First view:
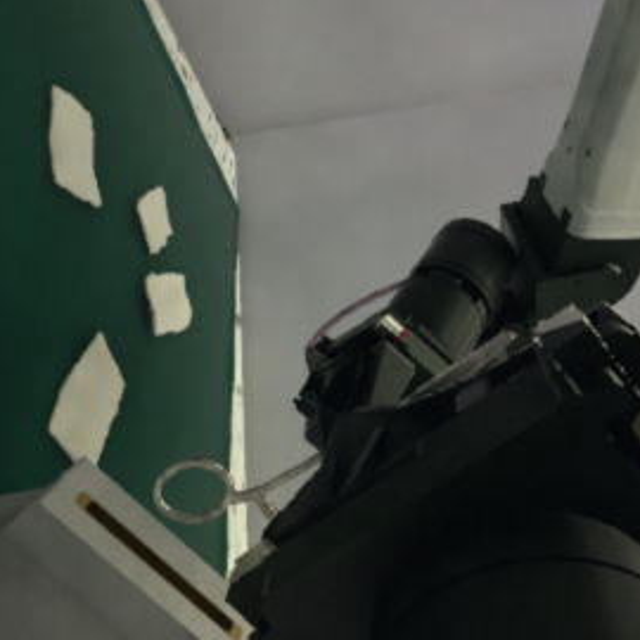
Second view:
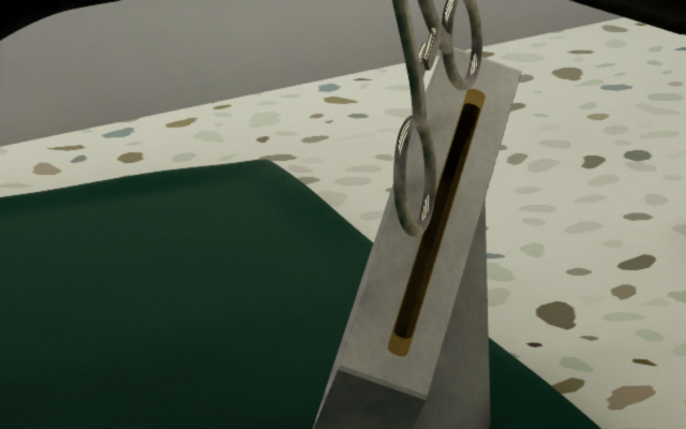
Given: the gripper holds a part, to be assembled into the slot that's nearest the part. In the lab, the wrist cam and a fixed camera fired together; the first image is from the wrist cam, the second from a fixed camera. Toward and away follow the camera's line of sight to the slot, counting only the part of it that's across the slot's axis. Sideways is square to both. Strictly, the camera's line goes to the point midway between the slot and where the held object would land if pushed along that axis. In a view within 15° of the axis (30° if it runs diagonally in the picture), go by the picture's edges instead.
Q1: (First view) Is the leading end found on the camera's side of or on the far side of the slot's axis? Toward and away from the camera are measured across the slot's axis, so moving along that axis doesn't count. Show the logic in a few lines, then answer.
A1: The first view: leading end at (207, 557), slot at (162, 568)
The second view: leading end at (450, 146), slot at (438, 215)
Let g be the gap along the axis, d the offset away from the first view's camera, and s the offset downward in the first view
s ≈ 3.7 mm
In the first view it looks 15.1 mm out along the axis: 0.47 g + 0.88 d - 0.01 s = 15.1
In the second view it looks -4.2 mm across the axis (right is positive): -0.9 d + 0.44 s = -4.2
Solving: g = 20.1 mm, d = 6.5 mm
=> Far side

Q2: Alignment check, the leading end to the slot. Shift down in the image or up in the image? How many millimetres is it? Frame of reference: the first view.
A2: Up, 3.7 mm

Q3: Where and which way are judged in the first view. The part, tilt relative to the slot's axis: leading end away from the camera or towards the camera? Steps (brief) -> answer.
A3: Leading end at (207, 557)
50 mm back along its center line: (314, 479)
If it were straight, that would be at (288, 518)
The difference has a component of 48.7 px away from the camera
At about 2.27 px/mm, that's 48.7 / 2.27 = 21.5 mm
Its tail end leans asin(21.5 / 50) = 25° that way, so its leading end points towards the camera
=> Towards

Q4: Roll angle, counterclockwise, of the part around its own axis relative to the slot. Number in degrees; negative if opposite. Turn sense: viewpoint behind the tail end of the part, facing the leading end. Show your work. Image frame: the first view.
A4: Across its leading end, its midline runs from (151, 500) to (260, 611)
Matched to the slot, that would run from (151, 499) to (260, 611)
So it's rolled about 0°
=> 0

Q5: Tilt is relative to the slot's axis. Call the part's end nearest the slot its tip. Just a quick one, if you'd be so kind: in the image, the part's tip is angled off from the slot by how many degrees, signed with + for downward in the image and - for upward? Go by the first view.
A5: +10°

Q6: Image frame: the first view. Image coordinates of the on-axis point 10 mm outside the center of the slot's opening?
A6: (175, 561)

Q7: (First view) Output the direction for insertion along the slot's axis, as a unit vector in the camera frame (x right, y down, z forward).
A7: [-0.70, 0.52, 0.49]

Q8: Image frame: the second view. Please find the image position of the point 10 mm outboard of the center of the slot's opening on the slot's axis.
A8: (448, 194)

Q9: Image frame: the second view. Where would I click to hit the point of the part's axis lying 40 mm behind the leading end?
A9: (417, 22)

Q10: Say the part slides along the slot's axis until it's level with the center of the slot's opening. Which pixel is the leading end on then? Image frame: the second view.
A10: (432, 190)

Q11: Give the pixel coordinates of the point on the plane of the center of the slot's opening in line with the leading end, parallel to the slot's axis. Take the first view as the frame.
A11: (180, 570)

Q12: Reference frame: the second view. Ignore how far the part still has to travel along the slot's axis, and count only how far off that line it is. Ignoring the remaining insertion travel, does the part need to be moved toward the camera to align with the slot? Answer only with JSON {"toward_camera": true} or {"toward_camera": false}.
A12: {"toward_camera": true}
